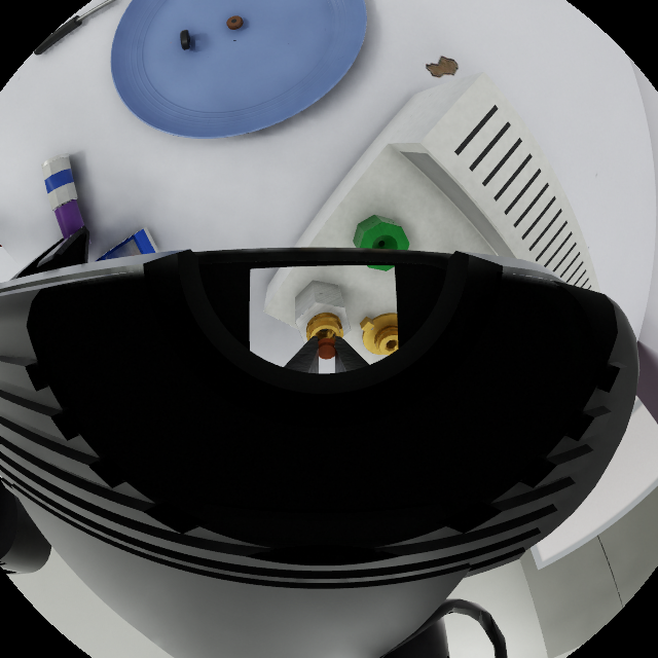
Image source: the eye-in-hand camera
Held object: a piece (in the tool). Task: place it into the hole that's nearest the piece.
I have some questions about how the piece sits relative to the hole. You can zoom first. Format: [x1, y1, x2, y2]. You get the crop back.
[280, 270, 390, 380]
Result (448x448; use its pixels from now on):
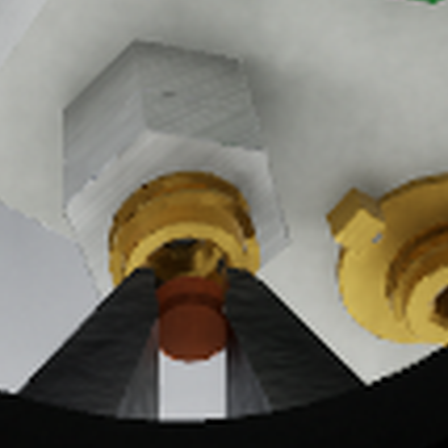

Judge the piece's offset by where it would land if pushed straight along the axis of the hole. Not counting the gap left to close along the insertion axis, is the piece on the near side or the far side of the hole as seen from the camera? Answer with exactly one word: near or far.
near

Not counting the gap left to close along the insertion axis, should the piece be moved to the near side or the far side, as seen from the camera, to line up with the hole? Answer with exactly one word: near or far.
far

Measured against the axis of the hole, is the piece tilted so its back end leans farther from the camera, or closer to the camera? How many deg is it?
closer, 7°

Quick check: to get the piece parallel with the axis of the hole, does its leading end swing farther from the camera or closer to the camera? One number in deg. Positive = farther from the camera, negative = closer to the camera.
-7

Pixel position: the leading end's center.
[190, 306]

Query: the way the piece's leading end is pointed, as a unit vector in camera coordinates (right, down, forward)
[-0.02, -0.50, 0.87]

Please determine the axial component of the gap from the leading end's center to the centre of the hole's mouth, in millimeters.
12 mm

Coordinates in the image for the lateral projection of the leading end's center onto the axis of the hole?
[195, 326]

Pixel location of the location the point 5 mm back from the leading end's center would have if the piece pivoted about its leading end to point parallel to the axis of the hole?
[194, 328]

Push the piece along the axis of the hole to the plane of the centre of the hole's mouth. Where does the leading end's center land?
[182, 255]

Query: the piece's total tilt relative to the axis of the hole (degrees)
8°
